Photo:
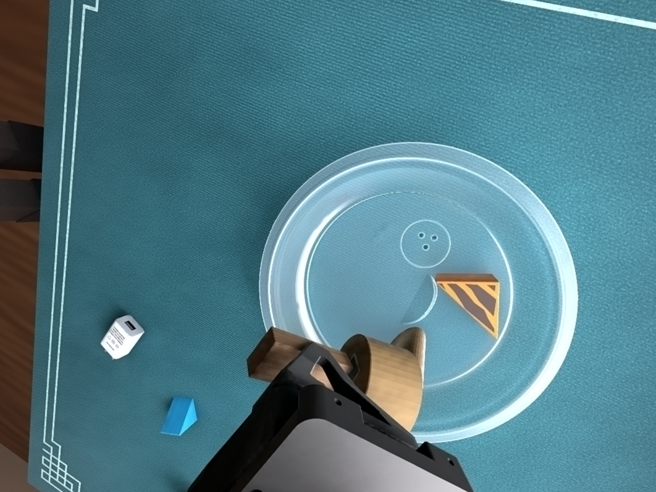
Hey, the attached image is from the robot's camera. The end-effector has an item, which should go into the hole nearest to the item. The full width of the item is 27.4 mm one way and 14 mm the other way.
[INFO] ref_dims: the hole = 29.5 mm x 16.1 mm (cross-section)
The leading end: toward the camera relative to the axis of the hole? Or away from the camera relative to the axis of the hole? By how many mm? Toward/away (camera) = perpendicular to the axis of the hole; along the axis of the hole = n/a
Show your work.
Leading end at [337, 374], hole at [346, 379]
Gap along the axis ≈ 6.8 mm
Pushed straight in, it lands at [346, 377]
Its miss has a component of 0.1 px away from the camera
Scale that way ≈ 0.61 px/mm
Offset = 0.1 / 0.61 = 0.2 mm
So: away, 0.2 mm
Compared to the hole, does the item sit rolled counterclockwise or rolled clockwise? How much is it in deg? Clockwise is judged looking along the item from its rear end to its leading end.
clockwise, 1 deg
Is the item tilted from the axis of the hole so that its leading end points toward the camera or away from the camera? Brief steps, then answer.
If it were straight, the item would be seen about 68° from end-on
It's seen about 50° from end-on
Its rear end leans 68 - 50 = 18° toward the camera, so its leading end points away from the camera
So: away
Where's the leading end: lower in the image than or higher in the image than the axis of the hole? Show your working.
Leading end at [337, 374], hole at [346, 379]
Gap along the axis ≈ 6.8 mm
Pushed straight in, it lands at [346, 377]
Its miss has a component of 2.5 px up in the image
Scale that way ≈ 1.58 px/mm
Offset = 2.5 / 1.58 = 1.6 mm
So: higher
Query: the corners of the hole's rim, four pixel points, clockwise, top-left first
[353, 355], [358, 371], [338, 405], [335, 387]
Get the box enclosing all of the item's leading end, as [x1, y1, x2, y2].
[322, 352, 354, 397]
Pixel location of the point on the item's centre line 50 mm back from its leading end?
[273, 355]
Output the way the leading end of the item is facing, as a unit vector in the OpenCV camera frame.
[0.73, 0.40, 0.54]
